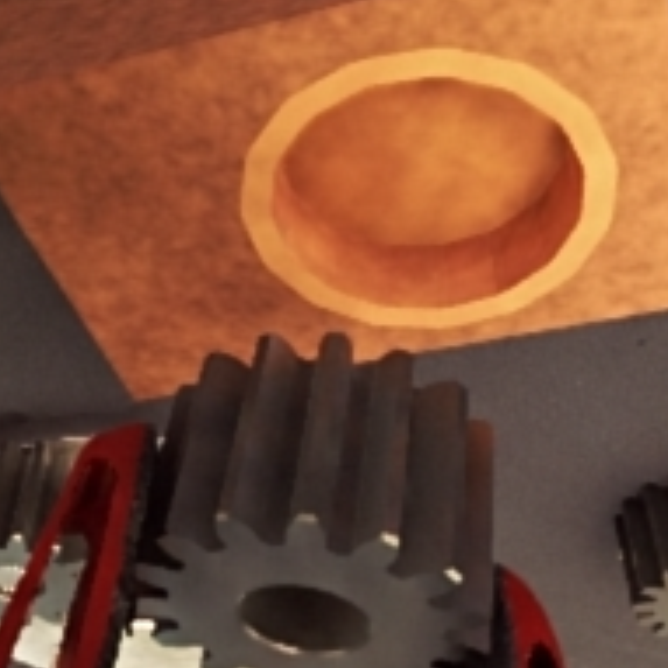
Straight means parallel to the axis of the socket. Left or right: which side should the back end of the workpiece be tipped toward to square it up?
Right
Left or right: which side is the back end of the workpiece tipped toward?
Left
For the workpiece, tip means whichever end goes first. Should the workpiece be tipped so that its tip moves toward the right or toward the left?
Its tip should move toward the left.
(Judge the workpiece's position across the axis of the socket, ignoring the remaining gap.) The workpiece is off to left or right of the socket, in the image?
Left
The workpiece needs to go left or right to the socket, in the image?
Right
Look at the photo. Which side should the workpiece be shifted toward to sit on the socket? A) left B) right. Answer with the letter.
B
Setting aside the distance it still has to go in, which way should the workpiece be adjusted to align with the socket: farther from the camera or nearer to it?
Nearer
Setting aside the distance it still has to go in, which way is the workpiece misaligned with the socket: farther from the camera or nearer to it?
Farther
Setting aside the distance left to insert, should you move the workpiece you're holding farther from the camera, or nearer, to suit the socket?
Nearer
